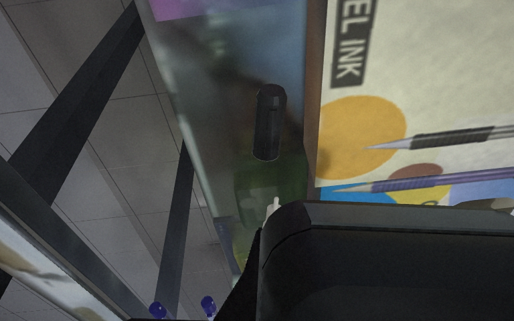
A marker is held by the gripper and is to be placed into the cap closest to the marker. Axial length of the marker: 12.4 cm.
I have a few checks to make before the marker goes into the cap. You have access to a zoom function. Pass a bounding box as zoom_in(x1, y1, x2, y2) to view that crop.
zoom_in(220, 110, 350, 240)
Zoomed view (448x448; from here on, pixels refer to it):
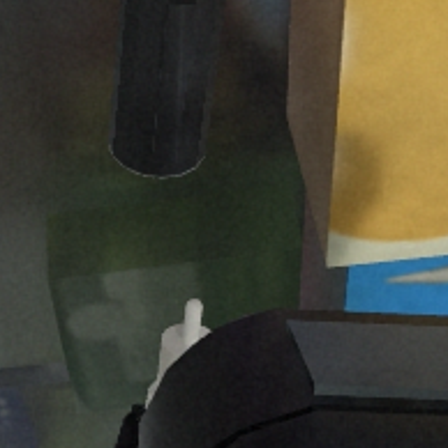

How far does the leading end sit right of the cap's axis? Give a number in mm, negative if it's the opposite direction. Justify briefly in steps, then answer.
Leading end at (194, 300), cap at (157, 146)
Gap along the axis ≈ 30.2 mm
Pushed straight in, it lands at (224, 122)
Its miss has a component of 63.2 px right
Scale that way ≈ 9.39 px/mm
Offset = 63.2 / 9.39 = 6.7 mm
So: 6.7

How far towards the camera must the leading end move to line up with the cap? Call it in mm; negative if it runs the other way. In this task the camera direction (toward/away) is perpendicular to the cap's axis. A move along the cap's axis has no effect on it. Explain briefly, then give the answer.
Leading end at (194, 300), cap at (157, 146)
Gap along the axis ≈ 30.2 mm
Pushed straight in, it lands at (224, 122)
Its miss has a component of 32.0 px farther from the camera
Scale that way ≈ 6.13 px/mm
Offset = 32.0 / 6.13 = 5.2 mm
So: 5.2

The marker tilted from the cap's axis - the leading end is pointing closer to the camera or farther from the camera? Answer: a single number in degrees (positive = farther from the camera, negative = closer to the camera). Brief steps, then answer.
Leading end at (194, 300)
10 mm back along its center line: (187, 361)
If it were straight, that would be at (187, 347)
The difference has a component of 15.0 px closer to the camera
At about 6.02 px/mm, that's 15.0 / 6.02 = 2.5 mm
Its back end leans asin(2.5 / 10) = 14° that way, so its leading end points farther from the camera
So: 14
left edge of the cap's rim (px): (115, 140)
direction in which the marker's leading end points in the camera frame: [0.07, -0.87, -0.49]
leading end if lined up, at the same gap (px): (137, 324)
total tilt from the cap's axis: 15°
